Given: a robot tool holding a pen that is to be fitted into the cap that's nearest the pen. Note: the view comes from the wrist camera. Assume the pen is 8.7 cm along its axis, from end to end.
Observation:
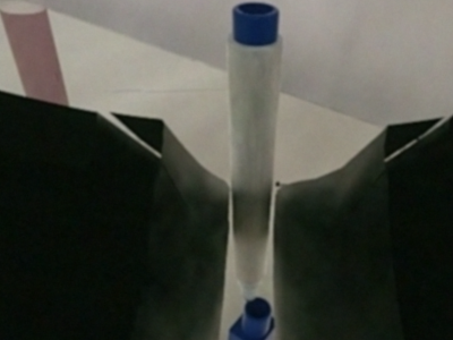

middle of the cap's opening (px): (257,308)
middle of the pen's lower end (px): (249,299)
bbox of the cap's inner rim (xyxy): [246, 298, 269, 318]
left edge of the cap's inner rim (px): (246,306)
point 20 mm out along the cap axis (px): (264,268)
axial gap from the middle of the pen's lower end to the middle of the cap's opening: 5.2 mm
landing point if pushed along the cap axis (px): (248,308)
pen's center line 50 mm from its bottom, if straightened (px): (266,171)
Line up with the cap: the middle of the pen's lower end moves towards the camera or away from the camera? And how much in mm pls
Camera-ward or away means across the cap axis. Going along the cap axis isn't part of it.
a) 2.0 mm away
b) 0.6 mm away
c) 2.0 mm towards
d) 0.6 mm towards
b
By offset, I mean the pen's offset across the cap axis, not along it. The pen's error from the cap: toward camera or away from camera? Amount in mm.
Toward camera, 0.6 mm.
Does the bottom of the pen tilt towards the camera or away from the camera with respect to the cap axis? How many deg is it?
away, 5 degrees
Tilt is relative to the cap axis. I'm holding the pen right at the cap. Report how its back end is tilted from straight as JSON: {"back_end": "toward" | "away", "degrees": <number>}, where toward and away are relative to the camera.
{"back_end": "toward", "degrees": 5}
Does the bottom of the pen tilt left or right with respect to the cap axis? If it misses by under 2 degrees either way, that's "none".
right
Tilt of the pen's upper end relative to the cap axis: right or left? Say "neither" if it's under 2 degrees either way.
left
